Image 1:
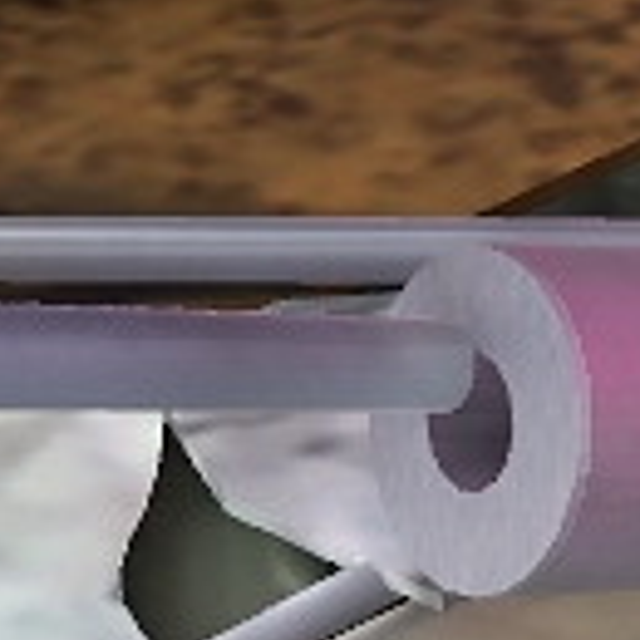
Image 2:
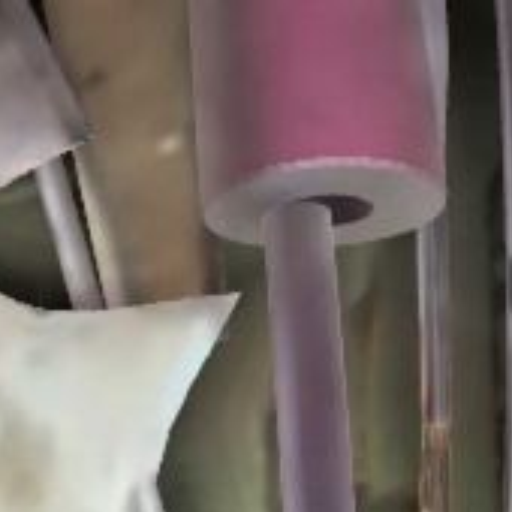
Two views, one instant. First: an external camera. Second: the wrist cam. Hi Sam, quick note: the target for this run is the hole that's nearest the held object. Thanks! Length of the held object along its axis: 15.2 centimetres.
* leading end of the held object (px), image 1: (446, 365)
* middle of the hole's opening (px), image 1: (469, 421)
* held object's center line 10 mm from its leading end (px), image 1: (280, 363)
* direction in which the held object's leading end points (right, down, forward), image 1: [0.79, -0.02, 0.61]
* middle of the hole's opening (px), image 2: (324, 211)
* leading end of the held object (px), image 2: (296, 213)
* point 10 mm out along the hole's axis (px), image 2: (335, 337)
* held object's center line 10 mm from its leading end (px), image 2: (307, 344)
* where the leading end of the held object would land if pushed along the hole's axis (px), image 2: (295, 204)
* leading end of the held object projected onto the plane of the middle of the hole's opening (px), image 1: (458, 365)
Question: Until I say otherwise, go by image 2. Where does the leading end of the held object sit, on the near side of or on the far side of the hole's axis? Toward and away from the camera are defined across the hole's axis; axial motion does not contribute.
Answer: near side
